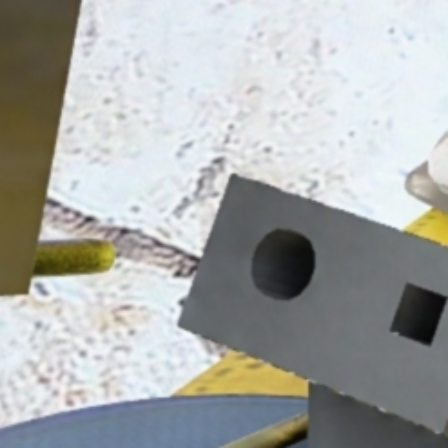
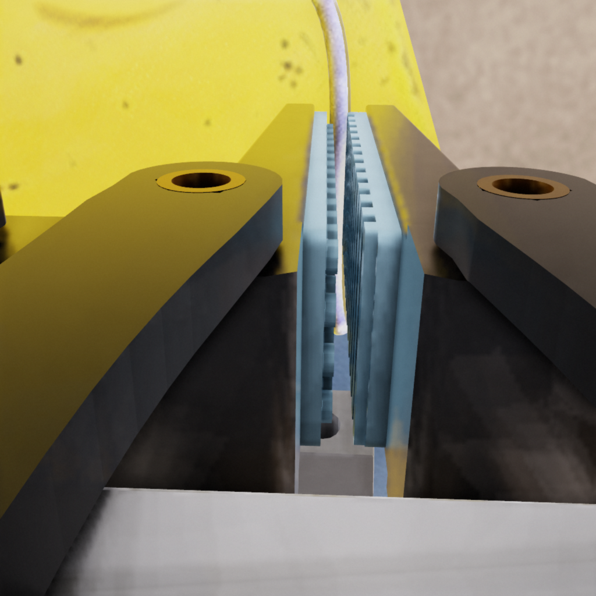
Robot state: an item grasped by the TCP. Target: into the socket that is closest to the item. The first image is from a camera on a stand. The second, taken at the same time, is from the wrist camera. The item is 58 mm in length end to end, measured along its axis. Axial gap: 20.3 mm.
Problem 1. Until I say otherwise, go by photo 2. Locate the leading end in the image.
(340, 332)
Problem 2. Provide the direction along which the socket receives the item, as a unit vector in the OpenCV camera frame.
[0.06, 0.80, 0.60]
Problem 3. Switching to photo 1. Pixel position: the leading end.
(105, 255)
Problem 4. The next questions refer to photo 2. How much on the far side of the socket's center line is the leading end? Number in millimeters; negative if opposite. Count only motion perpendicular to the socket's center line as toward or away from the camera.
3.8
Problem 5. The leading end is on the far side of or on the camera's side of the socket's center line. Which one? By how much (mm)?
far side, 3.8 mm
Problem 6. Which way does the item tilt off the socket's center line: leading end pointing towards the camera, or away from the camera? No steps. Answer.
towards
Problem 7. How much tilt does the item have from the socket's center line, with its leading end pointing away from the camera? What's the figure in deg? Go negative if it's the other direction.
-12
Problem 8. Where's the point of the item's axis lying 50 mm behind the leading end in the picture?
(336, 45)
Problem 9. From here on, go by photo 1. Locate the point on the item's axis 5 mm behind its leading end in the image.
(66, 255)
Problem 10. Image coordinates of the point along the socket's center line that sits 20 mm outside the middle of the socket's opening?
(154, 224)
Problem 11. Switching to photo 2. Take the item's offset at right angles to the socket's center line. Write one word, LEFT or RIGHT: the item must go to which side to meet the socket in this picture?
LEFT
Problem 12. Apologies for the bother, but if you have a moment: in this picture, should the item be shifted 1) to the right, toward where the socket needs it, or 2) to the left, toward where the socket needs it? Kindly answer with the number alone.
2
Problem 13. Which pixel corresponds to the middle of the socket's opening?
(320, 424)
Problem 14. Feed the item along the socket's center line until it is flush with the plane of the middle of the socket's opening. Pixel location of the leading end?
(342, 409)
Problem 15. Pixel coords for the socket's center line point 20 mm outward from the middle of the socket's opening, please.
(316, 348)
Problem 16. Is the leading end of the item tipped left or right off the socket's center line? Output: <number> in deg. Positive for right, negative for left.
-1
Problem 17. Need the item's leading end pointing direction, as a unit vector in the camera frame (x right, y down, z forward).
[0.04, 0.90, 0.42]
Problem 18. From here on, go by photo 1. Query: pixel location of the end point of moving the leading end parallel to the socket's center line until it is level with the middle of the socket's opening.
(238, 292)
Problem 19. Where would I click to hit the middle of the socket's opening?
(282, 264)
